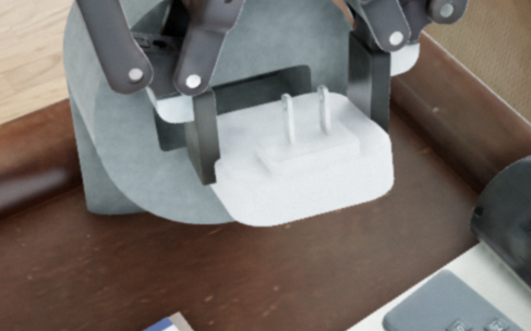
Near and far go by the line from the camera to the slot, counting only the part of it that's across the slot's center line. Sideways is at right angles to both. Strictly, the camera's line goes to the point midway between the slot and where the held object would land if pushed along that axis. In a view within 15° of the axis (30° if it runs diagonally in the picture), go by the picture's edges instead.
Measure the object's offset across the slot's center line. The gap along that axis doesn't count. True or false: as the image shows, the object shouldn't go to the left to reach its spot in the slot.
False
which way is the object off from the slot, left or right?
right
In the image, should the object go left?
Yes
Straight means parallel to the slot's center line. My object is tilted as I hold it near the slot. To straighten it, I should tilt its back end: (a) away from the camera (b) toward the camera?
a
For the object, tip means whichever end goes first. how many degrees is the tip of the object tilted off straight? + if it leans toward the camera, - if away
-11°
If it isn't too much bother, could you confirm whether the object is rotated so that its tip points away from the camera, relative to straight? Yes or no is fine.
Yes
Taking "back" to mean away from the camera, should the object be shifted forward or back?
forward
